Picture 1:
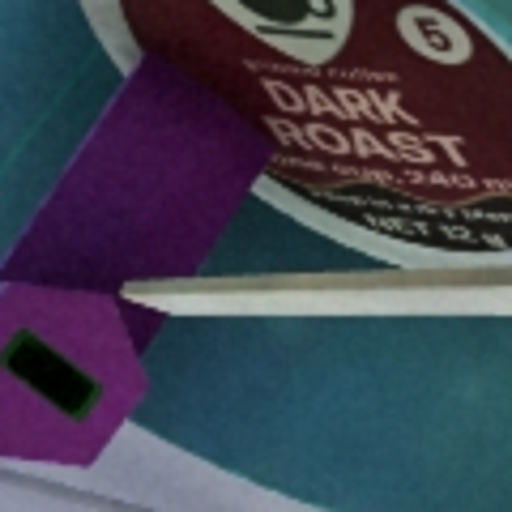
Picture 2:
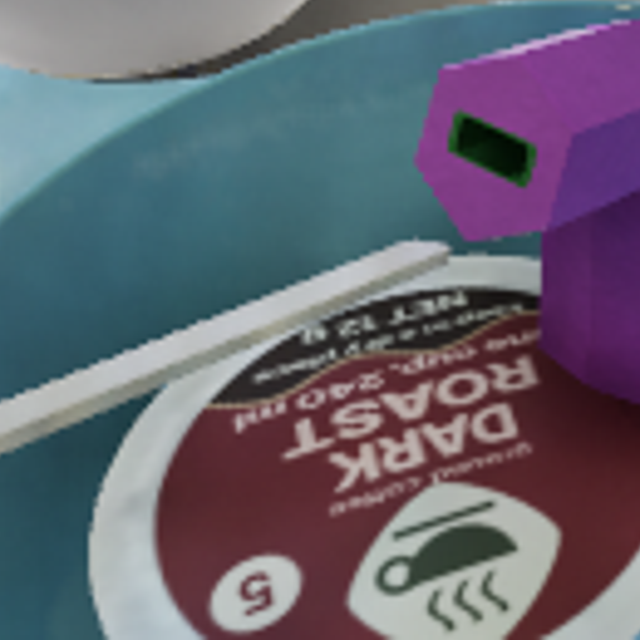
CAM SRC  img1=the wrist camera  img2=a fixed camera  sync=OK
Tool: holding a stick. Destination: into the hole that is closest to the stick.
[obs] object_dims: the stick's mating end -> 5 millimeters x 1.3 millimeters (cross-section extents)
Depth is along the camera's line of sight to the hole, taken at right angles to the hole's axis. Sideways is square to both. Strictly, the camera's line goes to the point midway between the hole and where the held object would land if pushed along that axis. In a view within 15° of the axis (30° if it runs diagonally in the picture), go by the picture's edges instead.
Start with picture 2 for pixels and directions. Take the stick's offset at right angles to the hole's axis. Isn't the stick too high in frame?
No
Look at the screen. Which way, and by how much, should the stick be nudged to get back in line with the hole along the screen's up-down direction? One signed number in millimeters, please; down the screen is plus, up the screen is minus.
-5.4 mm
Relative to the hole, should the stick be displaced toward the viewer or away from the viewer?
Toward the viewer
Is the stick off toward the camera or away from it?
away
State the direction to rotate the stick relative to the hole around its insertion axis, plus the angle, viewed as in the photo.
clockwise, 19°
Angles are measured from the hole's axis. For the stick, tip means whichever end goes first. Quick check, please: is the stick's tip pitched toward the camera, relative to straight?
Yes
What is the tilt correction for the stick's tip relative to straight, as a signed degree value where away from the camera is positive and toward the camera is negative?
+5°
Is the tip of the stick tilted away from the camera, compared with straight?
No
